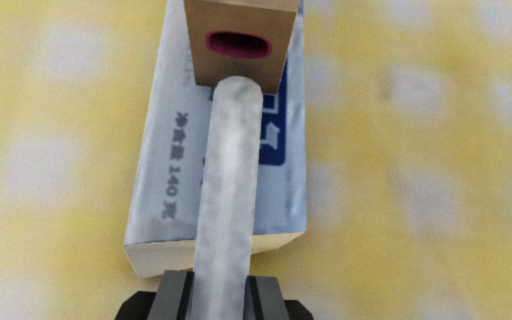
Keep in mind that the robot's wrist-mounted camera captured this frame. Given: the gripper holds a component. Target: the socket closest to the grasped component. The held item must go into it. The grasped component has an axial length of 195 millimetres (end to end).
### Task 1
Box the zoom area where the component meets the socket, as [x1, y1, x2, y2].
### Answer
[110, 0, 400, 290]
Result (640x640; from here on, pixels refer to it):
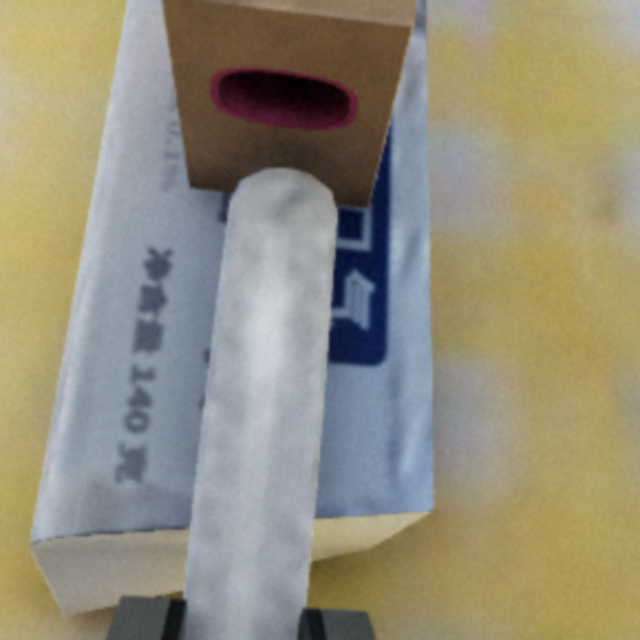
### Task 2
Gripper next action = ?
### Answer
Tilt the component's tail end 5° towards the camera, pivoting on its leading end. Shift the component 1.7 mm left and 11.0 mm towards the camera. Then guide it straight in.
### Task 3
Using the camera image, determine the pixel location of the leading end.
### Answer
[288, 171]
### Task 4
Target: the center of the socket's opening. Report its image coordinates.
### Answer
[284, 100]
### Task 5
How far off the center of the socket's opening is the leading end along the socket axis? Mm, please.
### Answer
2.6 mm
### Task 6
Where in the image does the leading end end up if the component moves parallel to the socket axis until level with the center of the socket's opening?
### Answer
[290, 155]
